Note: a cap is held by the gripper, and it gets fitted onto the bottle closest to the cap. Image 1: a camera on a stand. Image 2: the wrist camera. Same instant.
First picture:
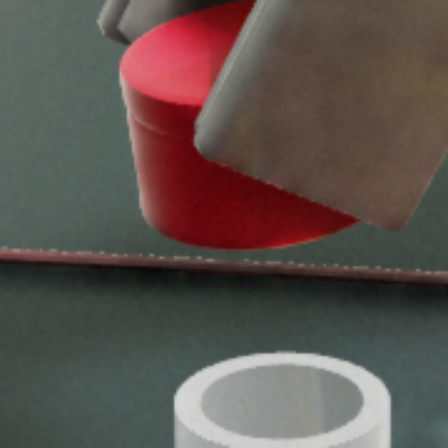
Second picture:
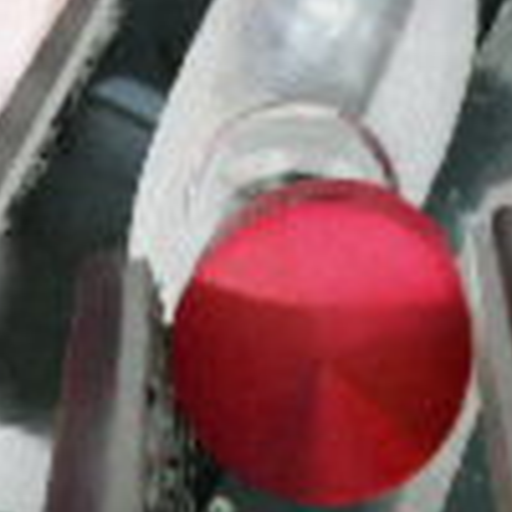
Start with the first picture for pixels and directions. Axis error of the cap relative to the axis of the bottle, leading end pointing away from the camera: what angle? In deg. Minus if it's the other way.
2

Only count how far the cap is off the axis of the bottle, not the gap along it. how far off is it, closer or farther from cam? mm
farther, 5 mm

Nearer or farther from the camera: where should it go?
nearer
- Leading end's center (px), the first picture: (274, 187)
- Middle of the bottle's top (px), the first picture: (282, 400)
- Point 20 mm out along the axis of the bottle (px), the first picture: (280, 244)
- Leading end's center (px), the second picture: (327, 317)
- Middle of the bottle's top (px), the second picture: (290, 245)
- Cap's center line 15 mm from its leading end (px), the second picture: (324, 350)
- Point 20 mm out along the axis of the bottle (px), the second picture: (284, 299)
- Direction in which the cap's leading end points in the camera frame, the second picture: [-0.06, -0.11, 0.99]
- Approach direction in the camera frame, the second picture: [-0.08, -0.24, 0.97]
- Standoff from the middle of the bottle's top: 25 mm
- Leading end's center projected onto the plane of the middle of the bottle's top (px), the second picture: (329, 247)
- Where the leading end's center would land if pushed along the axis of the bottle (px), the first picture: (276, 382)
